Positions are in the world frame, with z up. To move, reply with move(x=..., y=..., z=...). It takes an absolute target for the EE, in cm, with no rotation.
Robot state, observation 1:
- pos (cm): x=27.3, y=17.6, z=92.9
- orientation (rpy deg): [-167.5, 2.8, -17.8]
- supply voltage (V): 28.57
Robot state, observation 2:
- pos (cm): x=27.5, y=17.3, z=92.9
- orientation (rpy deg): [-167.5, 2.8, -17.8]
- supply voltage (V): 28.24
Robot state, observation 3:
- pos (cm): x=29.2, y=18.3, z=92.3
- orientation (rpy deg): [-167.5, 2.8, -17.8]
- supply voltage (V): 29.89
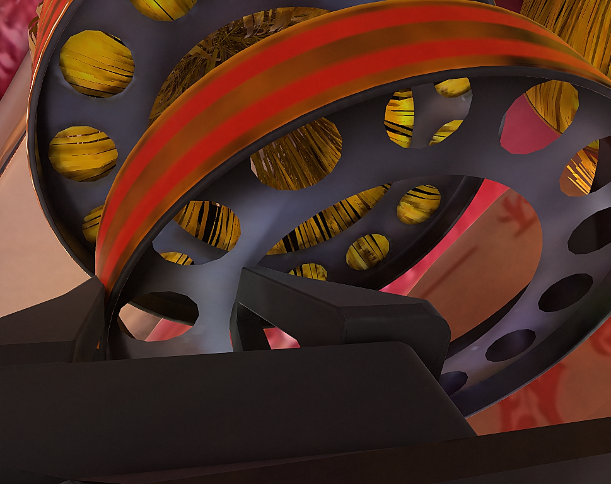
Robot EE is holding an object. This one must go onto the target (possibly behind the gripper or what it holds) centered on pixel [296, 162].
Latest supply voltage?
29.89 V
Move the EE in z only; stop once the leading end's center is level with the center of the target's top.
move(x=29.2, y=18.3, z=89.0)
